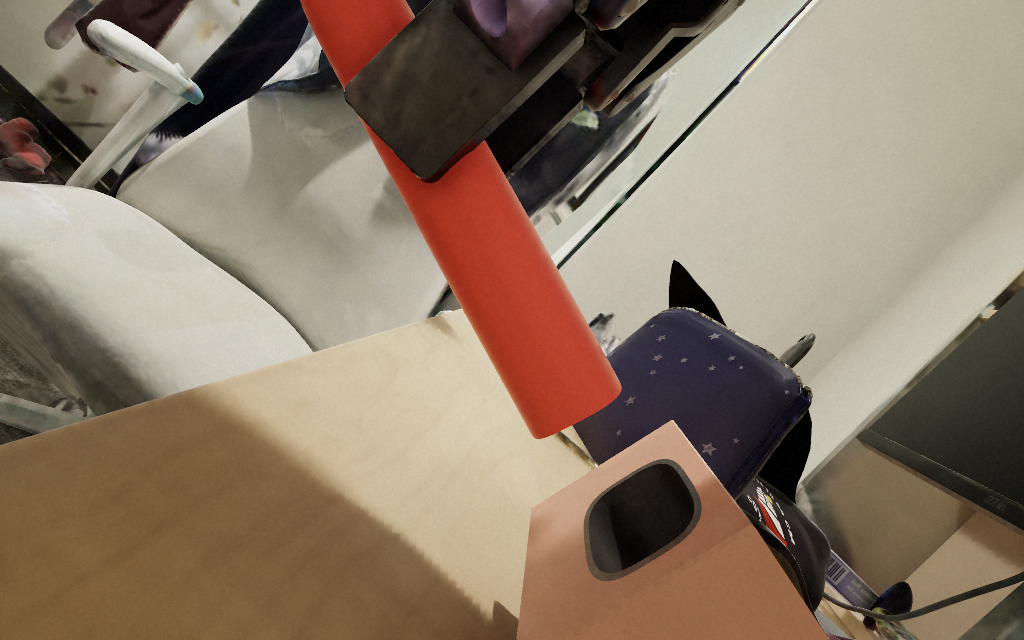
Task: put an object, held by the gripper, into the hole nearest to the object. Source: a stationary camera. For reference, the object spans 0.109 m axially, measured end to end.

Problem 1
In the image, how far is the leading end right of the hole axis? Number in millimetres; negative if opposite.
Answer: 2
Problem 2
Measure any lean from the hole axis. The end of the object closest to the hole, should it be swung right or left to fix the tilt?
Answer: It should be swung right.
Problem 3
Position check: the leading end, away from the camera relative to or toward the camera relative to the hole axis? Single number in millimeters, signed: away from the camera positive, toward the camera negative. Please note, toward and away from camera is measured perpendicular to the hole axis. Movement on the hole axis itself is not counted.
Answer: 1
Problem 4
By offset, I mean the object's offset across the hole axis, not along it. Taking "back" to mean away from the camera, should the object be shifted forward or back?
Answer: forward
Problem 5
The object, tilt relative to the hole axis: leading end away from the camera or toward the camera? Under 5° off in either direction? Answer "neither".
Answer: neither
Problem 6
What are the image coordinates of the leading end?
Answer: (576, 404)
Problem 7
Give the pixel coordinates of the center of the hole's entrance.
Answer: (636, 511)
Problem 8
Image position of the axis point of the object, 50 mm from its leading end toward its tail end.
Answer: (457, 187)
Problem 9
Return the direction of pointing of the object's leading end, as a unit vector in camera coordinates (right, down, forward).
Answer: [0.48, 0.88, 0.00]
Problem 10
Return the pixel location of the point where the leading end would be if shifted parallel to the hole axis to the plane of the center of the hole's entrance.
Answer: (643, 504)
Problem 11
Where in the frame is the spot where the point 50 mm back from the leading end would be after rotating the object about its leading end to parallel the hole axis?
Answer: (439, 197)
